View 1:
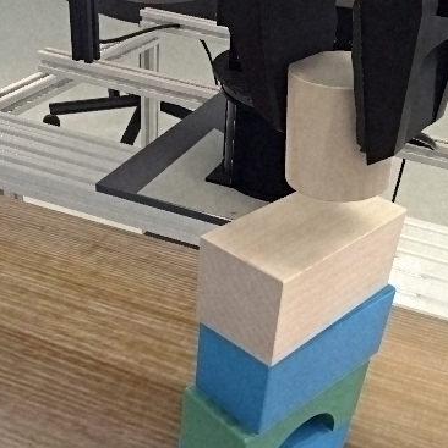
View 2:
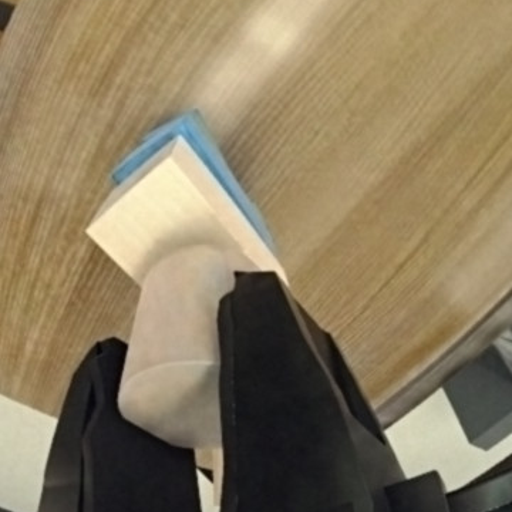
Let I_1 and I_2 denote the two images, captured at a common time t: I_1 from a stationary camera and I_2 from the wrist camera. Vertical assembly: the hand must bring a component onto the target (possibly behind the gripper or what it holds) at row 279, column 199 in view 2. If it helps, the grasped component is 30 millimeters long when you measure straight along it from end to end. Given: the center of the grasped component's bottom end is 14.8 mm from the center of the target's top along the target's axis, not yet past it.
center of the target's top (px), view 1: (310, 220)
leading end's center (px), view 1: (337, 177)
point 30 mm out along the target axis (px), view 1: (326, 121)
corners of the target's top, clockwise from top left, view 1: (199, 234), (331, 173), (408, 208), (282, 283)
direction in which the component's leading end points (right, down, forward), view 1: [-0.01, 0.81, 0.59]
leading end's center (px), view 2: (205, 297)
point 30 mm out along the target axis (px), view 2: (195, 361)
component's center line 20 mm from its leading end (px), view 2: (202, 368)
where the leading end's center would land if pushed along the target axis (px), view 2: (206, 263)
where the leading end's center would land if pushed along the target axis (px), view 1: (328, 224)

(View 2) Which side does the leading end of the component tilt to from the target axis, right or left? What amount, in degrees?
right, 0.7°

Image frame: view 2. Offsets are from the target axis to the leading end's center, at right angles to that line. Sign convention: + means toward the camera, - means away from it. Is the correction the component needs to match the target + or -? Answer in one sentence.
The correction is -.

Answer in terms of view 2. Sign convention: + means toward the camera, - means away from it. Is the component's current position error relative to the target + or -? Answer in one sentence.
The error is +.

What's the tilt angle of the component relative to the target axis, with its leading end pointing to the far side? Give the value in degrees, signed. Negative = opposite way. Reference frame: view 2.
-5.5

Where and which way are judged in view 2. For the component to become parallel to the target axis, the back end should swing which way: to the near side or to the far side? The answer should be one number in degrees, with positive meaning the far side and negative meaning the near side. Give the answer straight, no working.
-5.5

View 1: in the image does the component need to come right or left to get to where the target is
left

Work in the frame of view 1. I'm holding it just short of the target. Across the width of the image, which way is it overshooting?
To the right.

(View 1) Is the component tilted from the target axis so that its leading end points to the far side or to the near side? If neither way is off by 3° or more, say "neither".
neither

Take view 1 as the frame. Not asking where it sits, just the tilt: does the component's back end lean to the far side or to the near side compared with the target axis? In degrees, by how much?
near side, 1.0°
